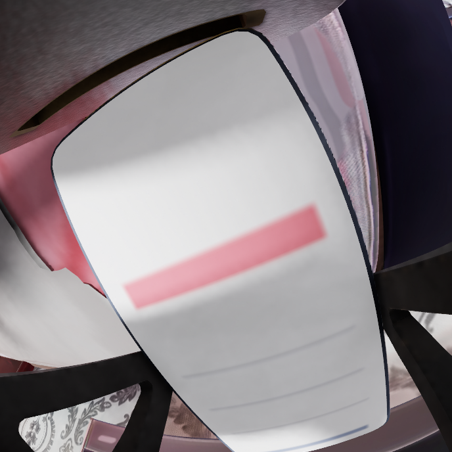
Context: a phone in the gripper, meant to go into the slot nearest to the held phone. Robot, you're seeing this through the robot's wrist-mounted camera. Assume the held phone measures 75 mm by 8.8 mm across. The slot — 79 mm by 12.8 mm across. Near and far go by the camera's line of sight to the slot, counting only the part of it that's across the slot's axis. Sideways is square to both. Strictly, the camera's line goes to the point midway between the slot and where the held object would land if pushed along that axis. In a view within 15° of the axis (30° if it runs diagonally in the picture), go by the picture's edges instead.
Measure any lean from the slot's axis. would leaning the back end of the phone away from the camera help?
yes
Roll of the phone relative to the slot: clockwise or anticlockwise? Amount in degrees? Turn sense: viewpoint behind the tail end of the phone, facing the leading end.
clockwise, 1°
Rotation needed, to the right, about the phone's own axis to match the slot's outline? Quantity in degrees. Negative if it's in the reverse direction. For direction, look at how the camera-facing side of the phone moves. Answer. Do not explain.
-1
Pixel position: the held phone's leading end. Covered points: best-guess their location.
[135, 86]
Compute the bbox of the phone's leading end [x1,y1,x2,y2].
[53, 24, 244, 148]
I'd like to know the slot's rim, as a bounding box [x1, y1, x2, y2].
[15, 12, 247, 132]
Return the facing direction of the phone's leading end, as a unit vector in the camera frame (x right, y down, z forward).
[-0.43, -0.90, -0.11]
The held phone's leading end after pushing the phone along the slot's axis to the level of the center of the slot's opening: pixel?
[127, 64]
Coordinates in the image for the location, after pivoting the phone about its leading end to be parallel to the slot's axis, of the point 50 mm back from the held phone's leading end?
[192, 234]
